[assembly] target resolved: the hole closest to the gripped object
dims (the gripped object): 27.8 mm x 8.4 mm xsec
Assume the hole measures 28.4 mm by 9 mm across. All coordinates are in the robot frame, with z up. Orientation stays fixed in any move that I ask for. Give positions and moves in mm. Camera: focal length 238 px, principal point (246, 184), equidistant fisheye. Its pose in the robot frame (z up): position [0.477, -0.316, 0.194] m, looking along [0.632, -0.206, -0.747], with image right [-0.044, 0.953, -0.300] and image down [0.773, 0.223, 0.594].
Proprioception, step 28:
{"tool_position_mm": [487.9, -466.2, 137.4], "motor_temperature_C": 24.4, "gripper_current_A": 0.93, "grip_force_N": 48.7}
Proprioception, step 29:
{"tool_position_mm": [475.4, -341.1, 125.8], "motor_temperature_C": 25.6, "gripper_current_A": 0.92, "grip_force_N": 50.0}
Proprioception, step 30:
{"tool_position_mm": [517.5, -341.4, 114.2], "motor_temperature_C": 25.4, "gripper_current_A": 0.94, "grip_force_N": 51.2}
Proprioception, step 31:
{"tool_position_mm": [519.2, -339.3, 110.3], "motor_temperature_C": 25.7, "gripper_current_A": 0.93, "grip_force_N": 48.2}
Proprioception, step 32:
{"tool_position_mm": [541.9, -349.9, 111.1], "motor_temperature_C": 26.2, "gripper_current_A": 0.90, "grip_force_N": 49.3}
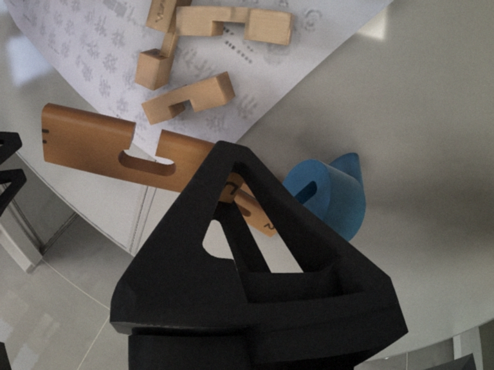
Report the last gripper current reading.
0.90 A
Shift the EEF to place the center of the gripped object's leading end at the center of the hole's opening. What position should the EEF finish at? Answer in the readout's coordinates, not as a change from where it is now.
[561.9, -320.5, 91.8]
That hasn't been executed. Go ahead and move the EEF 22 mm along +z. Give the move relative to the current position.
[0.0, 0.0, 22.0]
